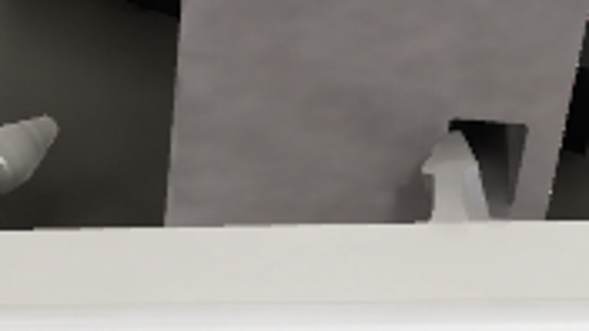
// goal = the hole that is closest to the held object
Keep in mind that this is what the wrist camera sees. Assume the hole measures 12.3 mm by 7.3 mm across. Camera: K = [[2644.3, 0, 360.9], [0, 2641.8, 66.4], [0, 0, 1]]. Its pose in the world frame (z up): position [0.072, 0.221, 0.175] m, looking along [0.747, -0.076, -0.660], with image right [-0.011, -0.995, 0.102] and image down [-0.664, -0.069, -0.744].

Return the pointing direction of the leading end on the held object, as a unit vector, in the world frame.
[1.00, -0.04, -0.02]

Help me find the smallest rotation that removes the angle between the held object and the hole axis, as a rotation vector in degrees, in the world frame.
[0, -1, 1]

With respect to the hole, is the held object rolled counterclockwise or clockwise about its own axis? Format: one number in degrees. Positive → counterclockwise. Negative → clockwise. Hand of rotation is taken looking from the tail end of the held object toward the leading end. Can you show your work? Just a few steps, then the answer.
Across its leading end, its midline runs from (444, 158) to (471, 155)
Matched to the hole, that would run from (444, 155) to (471, 158)
So it's rolled about 17° counterclockwise
=> 17

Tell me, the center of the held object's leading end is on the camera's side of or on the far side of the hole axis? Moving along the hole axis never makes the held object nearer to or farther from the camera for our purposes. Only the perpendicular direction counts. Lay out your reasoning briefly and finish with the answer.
Leading end at (457, 157), hole at (480, 169)
Gap along the axis ≈ 0.6 mm
Pushed straight in, it lands at (457, 152)
Its miss has a component of 17.2 px towards the camera
Scale that way ≈ 7.75 px/mm
Offset = 17.2 / 7.75 = 2.2 mm
=> camera's side

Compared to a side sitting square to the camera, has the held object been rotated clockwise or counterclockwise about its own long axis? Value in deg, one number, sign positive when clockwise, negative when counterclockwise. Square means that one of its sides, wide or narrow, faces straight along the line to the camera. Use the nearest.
-10

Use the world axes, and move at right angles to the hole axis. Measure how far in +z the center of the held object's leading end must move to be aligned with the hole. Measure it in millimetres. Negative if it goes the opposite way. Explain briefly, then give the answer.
Move right ≈ 2.1 mm, along [-0.02, -0.99, 0.15]
Move away from the camera ≈ 2.2 mm, along [0.00, -0.15, -0.99]
z: 2.1 × 0.15 + 2.2 × -0.99 = -1.9 mm
=> -1.9

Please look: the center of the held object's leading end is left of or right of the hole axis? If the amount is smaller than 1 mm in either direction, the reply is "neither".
left

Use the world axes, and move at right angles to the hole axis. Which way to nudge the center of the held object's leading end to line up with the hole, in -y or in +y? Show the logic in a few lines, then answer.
Move right ≈ 2.1 mm, along [-0.02, -0.99, 0.15]
Move away from the camera ≈ 2.2 mm, along [0.00, -0.15, -0.99]
y: 2.1 × -0.99 + 2.2 × -0.15 = -2.4 mm
=> -y

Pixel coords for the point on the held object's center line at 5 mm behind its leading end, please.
(458, 194)

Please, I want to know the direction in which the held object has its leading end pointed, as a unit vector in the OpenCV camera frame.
[0.02, -0.65, 0.76]

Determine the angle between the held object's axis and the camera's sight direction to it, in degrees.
42°

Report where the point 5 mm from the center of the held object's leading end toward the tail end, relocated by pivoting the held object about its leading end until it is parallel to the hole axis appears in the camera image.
(459, 194)
